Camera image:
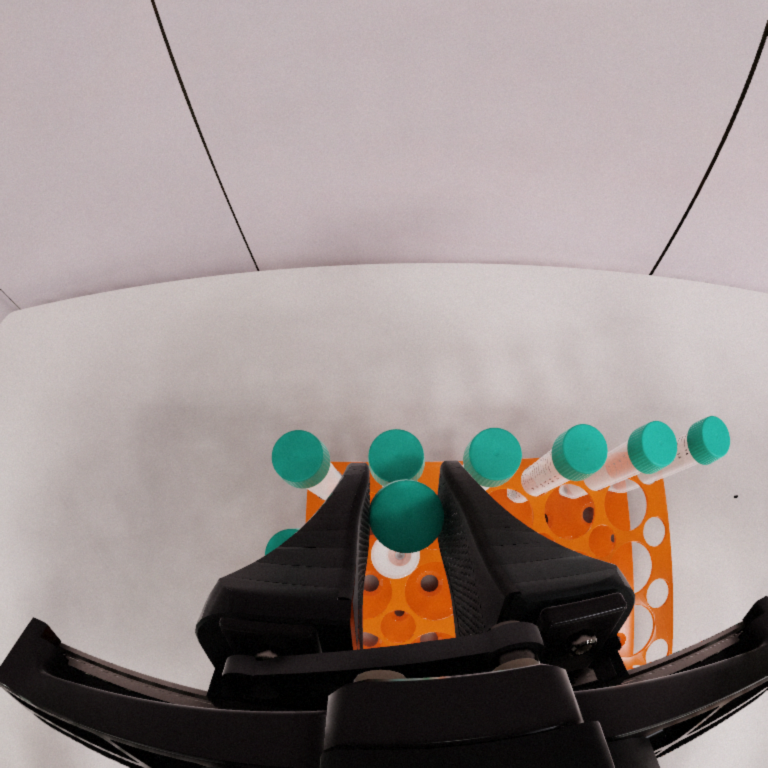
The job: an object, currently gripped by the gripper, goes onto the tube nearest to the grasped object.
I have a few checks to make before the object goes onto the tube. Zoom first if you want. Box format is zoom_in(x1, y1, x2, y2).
zoom_in(300, 400, 520, 620)
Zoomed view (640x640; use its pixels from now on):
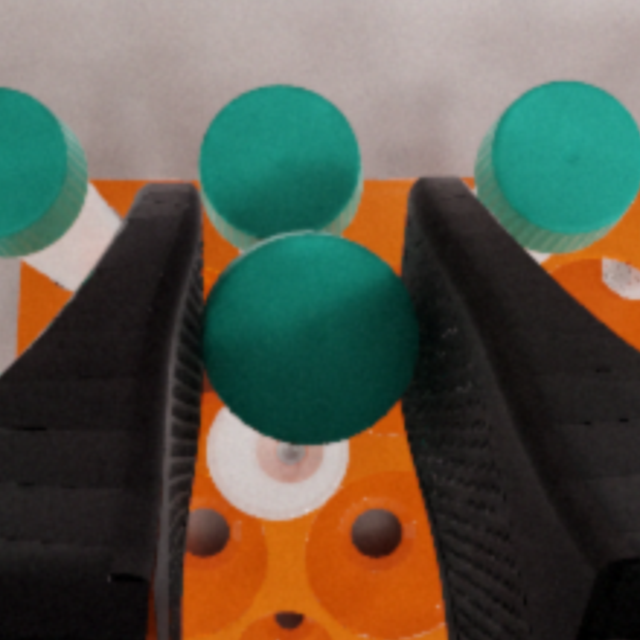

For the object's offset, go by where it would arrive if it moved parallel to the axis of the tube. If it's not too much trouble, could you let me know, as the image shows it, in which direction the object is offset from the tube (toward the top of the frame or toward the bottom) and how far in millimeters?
Toward the top of the frame, 12 mm

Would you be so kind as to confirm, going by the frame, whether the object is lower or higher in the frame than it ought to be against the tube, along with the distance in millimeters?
Higher, 12 mm

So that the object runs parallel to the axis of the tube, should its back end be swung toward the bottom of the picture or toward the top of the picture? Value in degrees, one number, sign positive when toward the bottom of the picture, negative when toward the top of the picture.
-7

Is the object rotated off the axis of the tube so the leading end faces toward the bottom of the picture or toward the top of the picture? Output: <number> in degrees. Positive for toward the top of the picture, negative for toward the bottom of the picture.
+7

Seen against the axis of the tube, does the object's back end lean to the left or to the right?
right

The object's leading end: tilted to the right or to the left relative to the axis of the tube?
left
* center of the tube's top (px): (277, 451)
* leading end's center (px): (305, 336)
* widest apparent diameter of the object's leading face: 213 px
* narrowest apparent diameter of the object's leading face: 207 px
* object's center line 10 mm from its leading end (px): (311, 339)
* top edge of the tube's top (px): (277, 381)
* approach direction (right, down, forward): [0.05, 0.42, 0.91]
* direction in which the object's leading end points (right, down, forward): [0.00, 0.30, 0.95]

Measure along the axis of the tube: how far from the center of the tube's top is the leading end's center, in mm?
Hard to tell when looking along the axis: about 9 to 24 mm. A side view would help.
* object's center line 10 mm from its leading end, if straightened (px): (305, 326)
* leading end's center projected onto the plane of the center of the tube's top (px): (305, 351)
